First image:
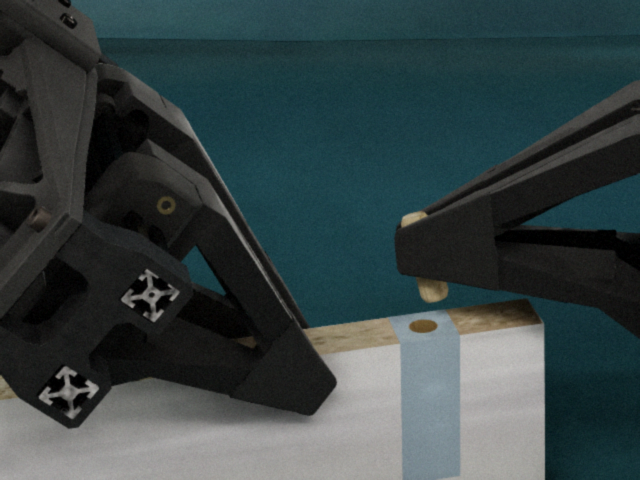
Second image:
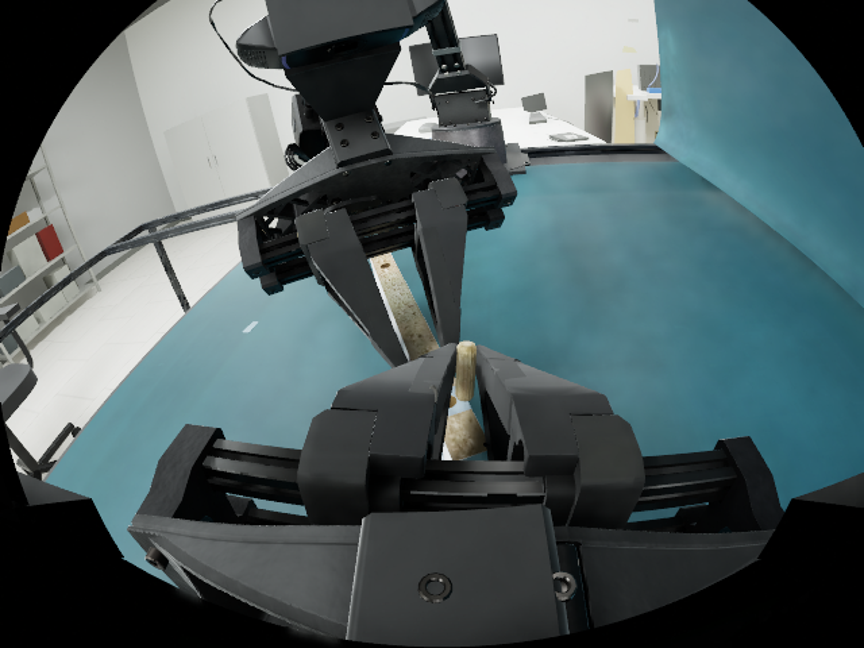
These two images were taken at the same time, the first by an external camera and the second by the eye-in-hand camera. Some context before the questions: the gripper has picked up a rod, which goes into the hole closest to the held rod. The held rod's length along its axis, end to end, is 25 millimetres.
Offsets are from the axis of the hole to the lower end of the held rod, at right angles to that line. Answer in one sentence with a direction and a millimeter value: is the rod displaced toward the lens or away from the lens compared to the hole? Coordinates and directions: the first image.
It is displaced 7 mm away from the lens.
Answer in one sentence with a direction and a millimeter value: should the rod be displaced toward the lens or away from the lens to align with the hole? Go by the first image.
It should be displaced 7 mm toward the lens.
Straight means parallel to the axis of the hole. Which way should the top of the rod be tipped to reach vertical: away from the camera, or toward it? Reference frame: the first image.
toward
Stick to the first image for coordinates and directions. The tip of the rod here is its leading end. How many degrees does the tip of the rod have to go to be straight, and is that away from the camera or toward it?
11°, away from the camera
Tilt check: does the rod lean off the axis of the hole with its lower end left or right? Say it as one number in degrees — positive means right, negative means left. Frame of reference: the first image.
12
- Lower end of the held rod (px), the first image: (436, 298)
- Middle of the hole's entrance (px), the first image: (423, 326)
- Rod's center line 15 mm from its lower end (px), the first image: (422, 248)
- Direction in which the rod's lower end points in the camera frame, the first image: [0.27, 0.93, 0.23]
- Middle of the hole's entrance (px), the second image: (447, 401)
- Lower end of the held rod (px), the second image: (464, 397)
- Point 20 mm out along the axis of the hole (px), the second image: (440, 367)
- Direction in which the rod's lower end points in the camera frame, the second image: [-0.01, 0.93, 0.36]
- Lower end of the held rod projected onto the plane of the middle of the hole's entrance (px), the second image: (465, 405)
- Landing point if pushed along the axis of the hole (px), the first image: (436, 313)
